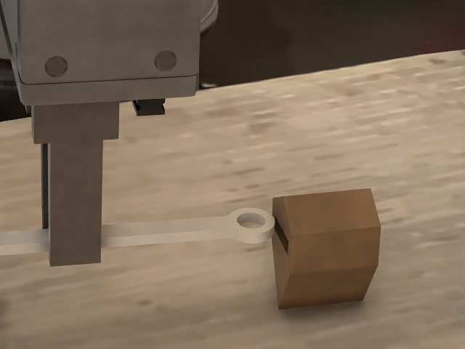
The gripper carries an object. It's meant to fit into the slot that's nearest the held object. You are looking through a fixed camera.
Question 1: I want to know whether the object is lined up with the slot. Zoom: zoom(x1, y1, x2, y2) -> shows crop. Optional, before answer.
zoom(150, 120, 350, 320)
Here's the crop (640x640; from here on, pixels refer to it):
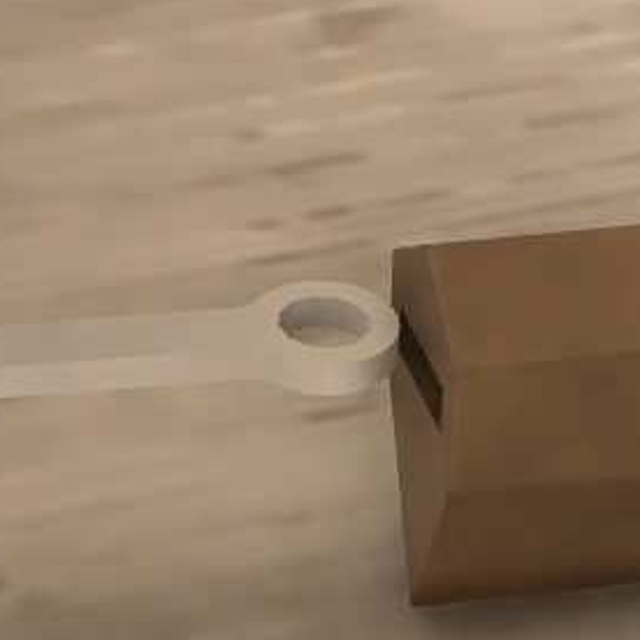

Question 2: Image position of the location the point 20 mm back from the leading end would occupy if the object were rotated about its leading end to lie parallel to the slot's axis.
(197, 351)

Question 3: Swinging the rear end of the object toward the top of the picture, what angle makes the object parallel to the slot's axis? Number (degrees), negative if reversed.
-1.3

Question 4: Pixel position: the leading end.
(396, 331)

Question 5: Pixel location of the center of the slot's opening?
(420, 369)

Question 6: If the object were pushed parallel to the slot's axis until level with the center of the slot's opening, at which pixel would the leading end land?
(417, 329)

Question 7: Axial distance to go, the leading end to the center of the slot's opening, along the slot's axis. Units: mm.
2.1 mm

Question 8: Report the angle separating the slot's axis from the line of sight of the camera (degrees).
76.3

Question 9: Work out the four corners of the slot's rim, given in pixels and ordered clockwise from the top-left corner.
(400, 305), (442, 388), (440, 433), (398, 350)

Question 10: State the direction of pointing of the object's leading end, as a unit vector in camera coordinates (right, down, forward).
[0.98, -0.07, 0.21]

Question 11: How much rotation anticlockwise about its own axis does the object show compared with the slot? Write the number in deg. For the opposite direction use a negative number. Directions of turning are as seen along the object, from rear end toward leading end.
-3.6

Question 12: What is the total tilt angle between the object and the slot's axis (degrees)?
1.3
